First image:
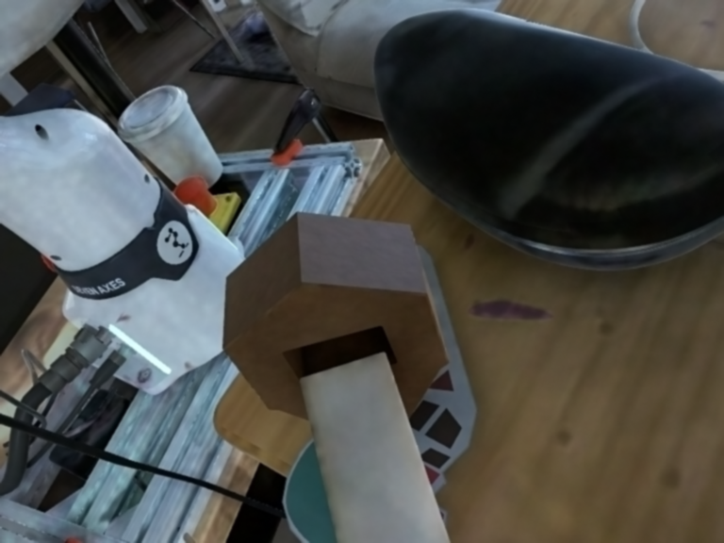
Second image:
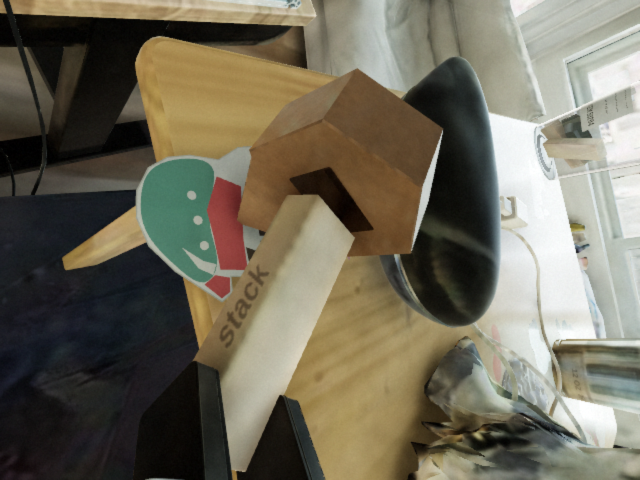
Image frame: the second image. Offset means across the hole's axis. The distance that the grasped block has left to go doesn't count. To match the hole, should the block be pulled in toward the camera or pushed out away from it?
Pulled in

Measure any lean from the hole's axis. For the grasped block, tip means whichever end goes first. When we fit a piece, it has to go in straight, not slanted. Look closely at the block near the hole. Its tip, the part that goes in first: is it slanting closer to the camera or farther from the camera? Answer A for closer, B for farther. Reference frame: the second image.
A

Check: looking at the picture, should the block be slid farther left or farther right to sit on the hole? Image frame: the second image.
Farther right

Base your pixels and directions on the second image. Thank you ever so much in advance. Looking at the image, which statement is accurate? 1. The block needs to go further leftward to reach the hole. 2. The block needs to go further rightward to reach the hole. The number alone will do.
2

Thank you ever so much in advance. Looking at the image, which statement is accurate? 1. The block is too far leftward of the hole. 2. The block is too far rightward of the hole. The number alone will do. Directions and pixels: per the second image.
1

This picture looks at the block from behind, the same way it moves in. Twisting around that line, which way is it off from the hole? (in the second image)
Clockwise.

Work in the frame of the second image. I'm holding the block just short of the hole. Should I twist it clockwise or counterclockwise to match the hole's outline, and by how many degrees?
Counterclockwise, 6 degrees.

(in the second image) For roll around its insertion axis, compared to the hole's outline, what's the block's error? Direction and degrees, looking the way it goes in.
Clockwise 6°

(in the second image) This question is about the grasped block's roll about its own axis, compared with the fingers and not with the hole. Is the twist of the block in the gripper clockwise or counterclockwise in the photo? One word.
clockwise

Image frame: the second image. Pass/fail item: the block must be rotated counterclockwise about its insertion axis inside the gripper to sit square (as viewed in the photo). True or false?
True
